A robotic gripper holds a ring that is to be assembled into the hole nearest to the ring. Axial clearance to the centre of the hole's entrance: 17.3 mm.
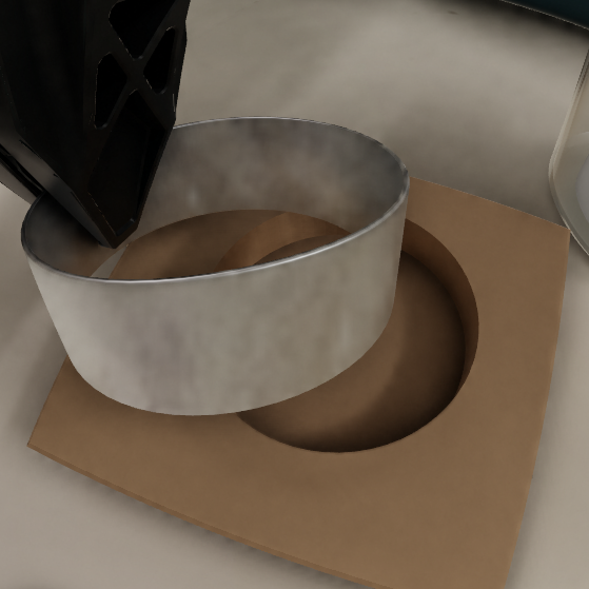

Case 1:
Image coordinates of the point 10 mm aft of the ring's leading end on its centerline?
x=216, y=221
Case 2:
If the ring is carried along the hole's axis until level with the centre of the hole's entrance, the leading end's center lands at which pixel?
x=246, y=337
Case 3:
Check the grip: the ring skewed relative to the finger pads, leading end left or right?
Right
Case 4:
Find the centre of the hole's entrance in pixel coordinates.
x=337, y=310
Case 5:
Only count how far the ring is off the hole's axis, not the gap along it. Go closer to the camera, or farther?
Farther.
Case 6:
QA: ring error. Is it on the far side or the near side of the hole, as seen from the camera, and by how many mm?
Near side, 1.5 mm
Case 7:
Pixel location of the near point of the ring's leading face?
x=242, y=412
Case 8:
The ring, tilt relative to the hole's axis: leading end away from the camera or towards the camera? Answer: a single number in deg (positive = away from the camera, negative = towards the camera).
-21
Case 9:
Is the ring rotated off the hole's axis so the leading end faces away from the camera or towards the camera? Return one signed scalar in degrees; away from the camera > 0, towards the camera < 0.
-21
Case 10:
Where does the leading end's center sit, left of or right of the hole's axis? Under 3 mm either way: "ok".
Left
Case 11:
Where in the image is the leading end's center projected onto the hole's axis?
x=336, y=252
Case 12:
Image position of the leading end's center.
x=224, y=284
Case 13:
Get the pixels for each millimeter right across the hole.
5.7
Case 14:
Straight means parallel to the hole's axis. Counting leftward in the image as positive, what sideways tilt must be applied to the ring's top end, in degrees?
7°
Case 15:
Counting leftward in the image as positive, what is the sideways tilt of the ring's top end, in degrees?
-7°
